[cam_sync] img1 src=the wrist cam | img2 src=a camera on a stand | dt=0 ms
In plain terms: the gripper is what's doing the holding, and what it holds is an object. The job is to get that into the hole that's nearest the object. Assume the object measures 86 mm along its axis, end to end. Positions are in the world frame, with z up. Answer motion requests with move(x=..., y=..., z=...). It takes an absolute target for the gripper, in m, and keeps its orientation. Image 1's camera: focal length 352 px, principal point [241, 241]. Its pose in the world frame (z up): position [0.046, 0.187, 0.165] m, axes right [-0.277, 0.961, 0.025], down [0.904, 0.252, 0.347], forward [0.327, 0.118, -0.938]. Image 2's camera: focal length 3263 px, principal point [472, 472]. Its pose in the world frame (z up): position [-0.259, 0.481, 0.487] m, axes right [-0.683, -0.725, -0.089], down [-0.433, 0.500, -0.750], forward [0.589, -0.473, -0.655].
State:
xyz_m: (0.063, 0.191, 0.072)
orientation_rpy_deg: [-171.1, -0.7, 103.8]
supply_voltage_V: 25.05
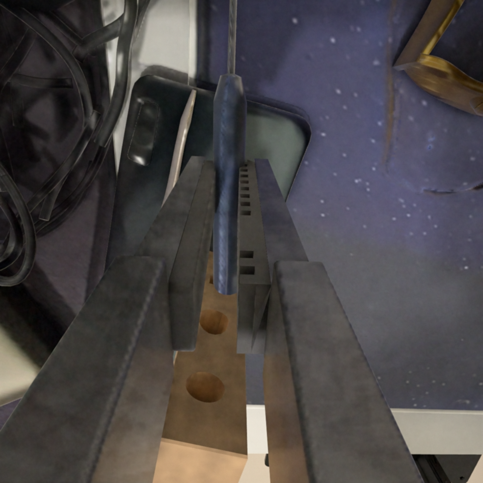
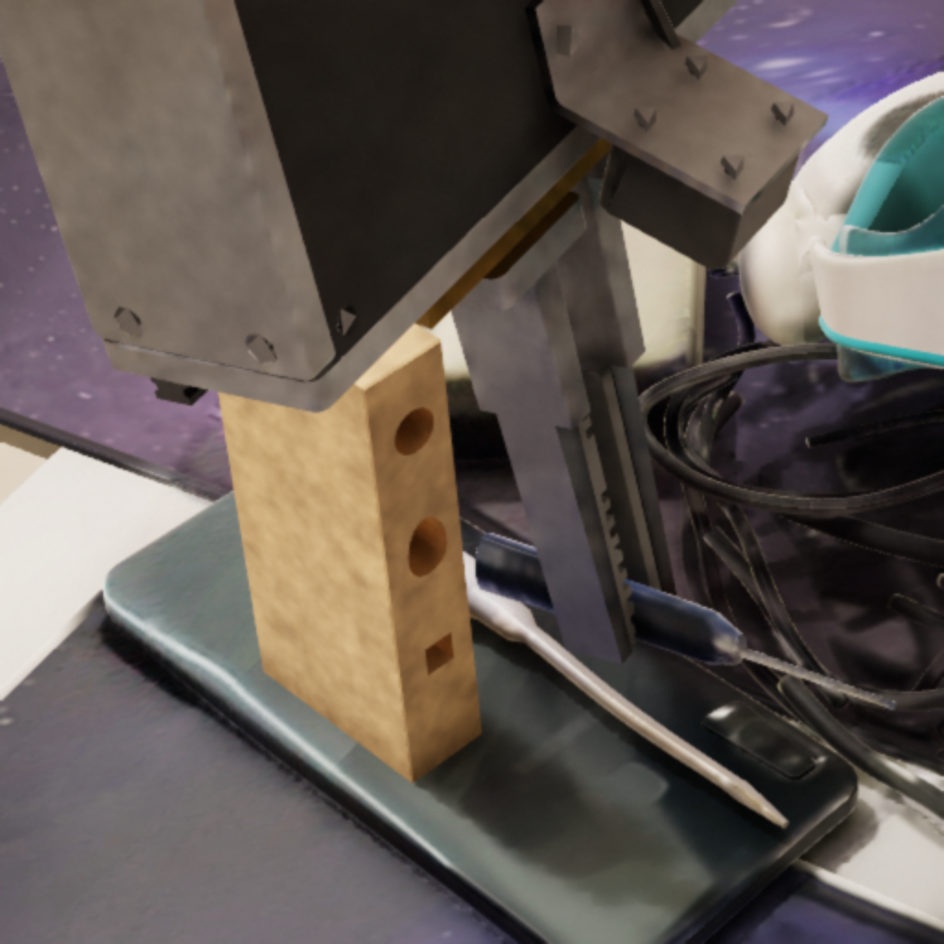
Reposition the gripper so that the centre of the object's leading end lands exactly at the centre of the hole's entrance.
move(x=0.080, y=0.191, z=0.065)
